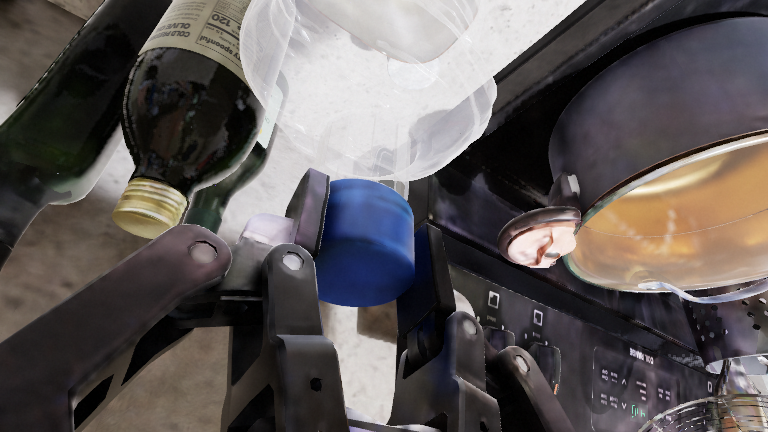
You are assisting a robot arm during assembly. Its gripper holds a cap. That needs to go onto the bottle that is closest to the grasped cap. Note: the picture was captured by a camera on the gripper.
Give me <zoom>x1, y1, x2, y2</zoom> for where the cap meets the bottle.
<zoom>280, 90, 500, 310</zoom>
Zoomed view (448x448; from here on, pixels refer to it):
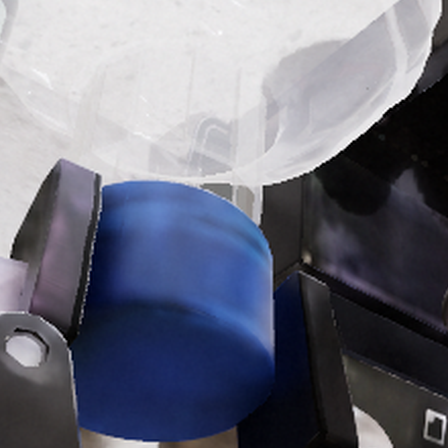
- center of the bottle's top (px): (163, 204)
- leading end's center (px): (158, 260)
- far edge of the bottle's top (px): (156, 256)
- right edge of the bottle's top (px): (262, 217)
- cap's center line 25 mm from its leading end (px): (144, 374)
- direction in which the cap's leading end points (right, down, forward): [0.05, -0.74, 0.67]
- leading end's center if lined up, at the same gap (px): (159, 237)
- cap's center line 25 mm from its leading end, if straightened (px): (143, 386)
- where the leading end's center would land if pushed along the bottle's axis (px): (162, 228)
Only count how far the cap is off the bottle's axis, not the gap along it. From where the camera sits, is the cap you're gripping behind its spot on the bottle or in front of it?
Behind
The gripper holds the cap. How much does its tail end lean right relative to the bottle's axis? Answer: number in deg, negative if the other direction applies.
0
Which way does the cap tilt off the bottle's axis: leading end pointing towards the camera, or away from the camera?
away
